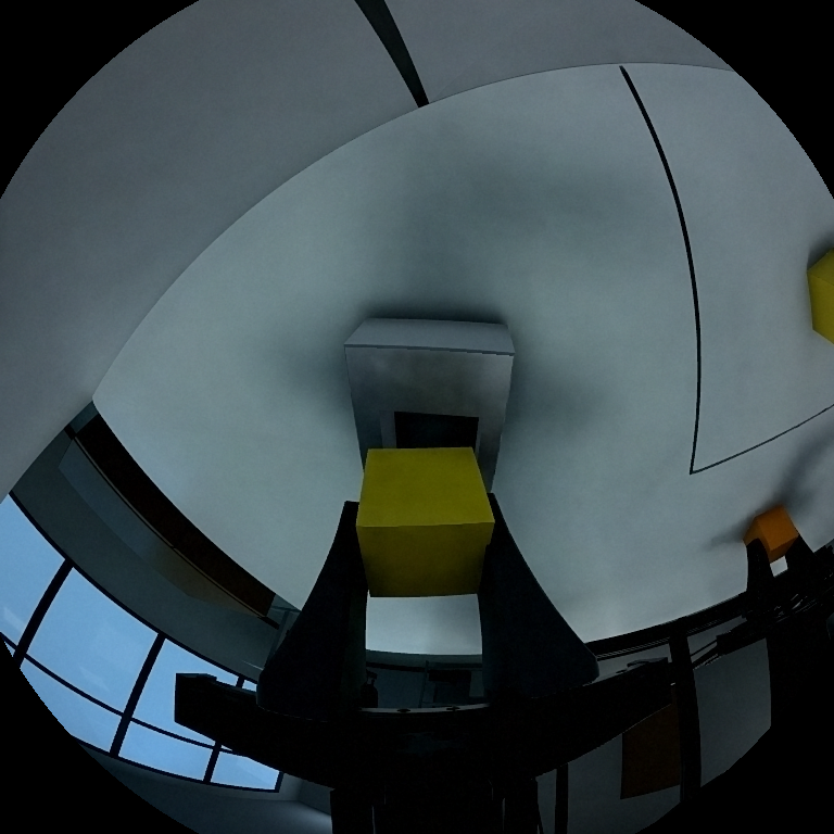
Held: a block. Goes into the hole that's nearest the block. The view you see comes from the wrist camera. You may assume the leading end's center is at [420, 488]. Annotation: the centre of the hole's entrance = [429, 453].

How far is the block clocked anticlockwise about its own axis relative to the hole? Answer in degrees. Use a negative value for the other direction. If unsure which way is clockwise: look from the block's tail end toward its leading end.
0
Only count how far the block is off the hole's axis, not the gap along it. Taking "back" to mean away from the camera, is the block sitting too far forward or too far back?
too far back
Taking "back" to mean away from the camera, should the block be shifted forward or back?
forward
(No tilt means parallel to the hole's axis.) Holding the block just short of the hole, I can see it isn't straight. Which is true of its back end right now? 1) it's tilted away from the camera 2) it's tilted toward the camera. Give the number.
2
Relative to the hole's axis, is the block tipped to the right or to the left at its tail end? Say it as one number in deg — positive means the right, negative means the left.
9
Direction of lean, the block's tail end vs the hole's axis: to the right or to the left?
Right
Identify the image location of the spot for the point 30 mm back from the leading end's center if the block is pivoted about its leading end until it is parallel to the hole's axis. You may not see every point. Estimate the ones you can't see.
[407, 549]
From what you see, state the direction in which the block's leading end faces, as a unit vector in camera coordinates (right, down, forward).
[-0.03, -0.47, 0.88]
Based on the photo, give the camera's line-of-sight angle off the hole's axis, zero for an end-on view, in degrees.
43 degrees
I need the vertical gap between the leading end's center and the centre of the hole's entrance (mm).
13 mm
